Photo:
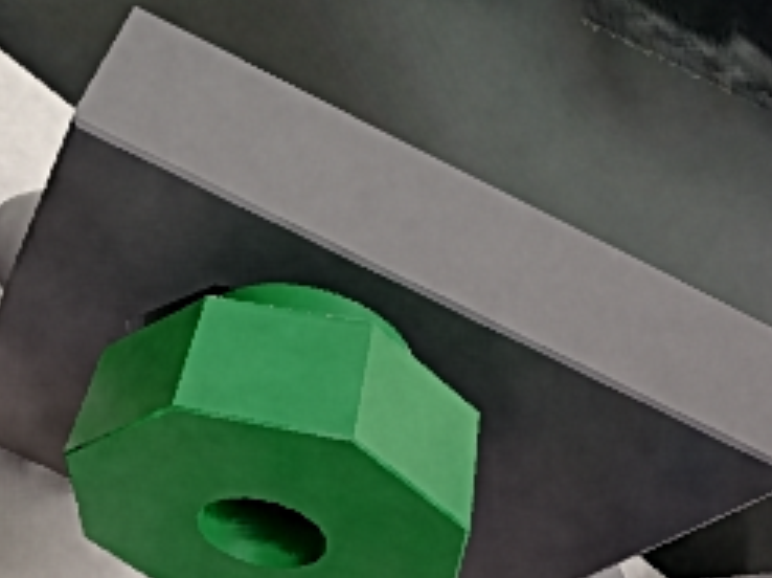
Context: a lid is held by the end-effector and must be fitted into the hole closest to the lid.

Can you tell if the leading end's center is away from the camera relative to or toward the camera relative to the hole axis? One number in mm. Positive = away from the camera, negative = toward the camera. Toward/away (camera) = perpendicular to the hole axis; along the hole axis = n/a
-18

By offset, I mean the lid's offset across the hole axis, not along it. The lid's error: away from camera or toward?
Toward the camera.

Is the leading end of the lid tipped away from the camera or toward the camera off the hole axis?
Away

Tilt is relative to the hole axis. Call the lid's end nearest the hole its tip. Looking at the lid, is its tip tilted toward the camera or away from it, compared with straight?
away

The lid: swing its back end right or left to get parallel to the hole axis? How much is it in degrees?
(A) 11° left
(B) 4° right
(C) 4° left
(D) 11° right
C

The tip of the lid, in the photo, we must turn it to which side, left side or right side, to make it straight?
right

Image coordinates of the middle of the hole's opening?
(290, 398)

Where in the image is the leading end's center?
(301, 358)

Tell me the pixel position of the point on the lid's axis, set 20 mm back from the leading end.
(267, 508)

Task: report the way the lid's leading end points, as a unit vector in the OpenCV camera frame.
[0.19, -0.66, 0.73]

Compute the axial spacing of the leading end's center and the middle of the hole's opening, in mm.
4 mm

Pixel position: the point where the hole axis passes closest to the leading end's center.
(281, 427)

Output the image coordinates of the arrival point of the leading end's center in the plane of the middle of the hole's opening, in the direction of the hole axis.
(310, 328)
